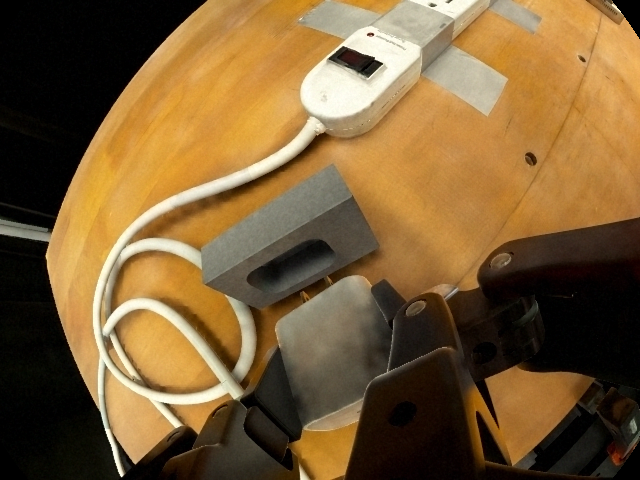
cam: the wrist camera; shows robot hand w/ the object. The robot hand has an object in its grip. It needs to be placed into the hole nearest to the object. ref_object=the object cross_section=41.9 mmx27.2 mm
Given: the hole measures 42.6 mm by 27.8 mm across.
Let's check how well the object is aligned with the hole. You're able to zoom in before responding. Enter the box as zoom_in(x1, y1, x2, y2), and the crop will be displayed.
zoom_in(150, 150, 430, 430)
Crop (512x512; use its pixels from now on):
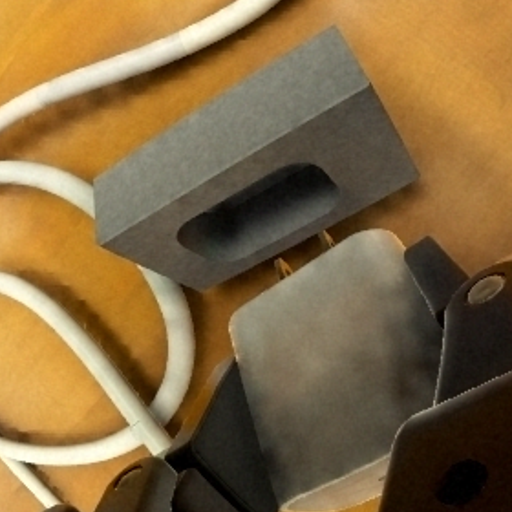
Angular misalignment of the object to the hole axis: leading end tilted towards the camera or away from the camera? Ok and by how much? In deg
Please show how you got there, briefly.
If it were straight, the object would be seen about 63° from end-on
It's seen about 48° from end-on
Its back end leans 63 - 48 = 15° towards the camera, so its leading end points away from the camera
=> Away, 15°
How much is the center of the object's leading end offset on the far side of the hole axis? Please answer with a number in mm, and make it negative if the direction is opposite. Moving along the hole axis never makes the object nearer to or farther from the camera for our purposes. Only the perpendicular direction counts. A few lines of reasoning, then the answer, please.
Leading end at (302, 248), hole at (259, 218)
Gap along the axis ≈ 12.9 mm
Pushed straight in, it lands at (288, 206)
Its miss has a component of 2.4 px towards the camera
Scale that way ≈ 2.09 px/mm
Offset = 2.4 / 2.09 = 1.1 mm
=> -1.1
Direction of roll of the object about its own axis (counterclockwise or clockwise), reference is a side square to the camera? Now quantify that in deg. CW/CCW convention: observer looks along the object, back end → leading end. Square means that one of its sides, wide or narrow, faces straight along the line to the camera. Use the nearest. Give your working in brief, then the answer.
Across its leading end, its midline runs from (279, 264) to (326, 232)
Square to the camera, that would run from (275, 259) to (329, 237)
So it's rolled about 16° counterclockwise
=> Counterclockwise, 16°
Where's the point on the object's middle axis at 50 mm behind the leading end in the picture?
(383, 434)
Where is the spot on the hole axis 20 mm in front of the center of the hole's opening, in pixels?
(280, 286)
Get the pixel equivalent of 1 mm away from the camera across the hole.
2.1
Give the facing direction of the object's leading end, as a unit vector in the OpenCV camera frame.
[-0.30, -0.56, 0.77]
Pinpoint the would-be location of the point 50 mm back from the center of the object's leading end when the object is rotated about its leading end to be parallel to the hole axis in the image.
(374, 448)
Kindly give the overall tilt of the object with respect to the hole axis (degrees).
15°
